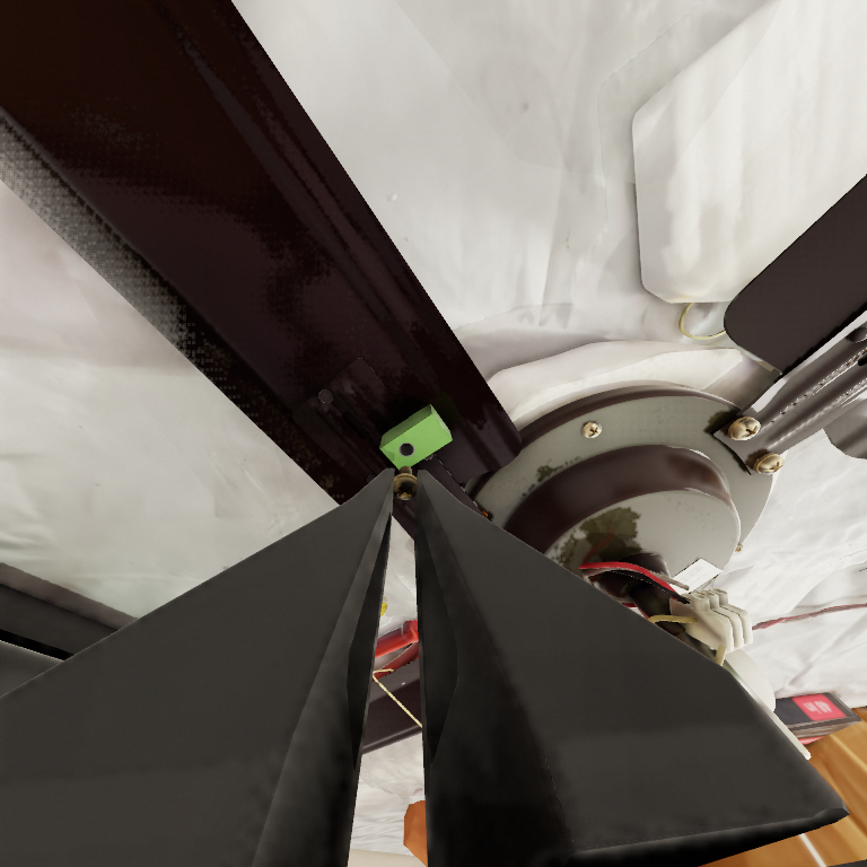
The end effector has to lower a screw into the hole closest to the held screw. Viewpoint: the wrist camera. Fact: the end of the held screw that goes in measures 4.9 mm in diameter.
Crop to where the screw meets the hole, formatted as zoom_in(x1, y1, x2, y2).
zoom_in(330, 420, 450, 540)
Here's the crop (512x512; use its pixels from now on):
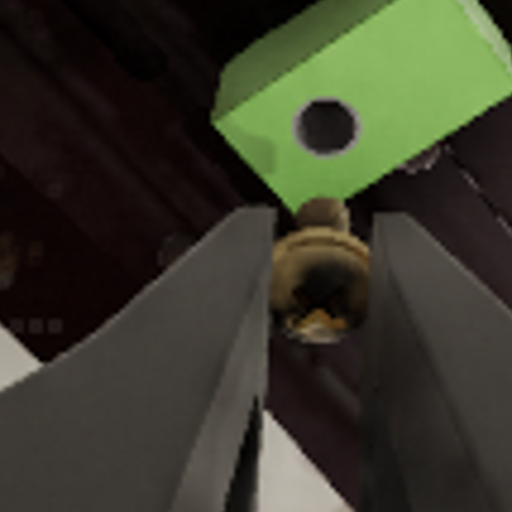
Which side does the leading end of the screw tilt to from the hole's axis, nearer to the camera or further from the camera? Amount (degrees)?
1° nearer
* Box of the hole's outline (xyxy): [296, 100, 356, 153]
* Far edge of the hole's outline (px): (325, 153)
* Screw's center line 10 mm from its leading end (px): (319, 285)
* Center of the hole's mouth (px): (326, 127)
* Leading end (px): (322, 215)
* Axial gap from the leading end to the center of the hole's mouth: 6.8 mm
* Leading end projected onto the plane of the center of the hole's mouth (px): (324, 175)
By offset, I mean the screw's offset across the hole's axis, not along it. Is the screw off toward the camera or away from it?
away
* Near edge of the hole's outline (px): (327, 100)
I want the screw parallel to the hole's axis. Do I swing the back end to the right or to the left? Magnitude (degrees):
0°
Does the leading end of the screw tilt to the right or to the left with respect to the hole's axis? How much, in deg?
0°
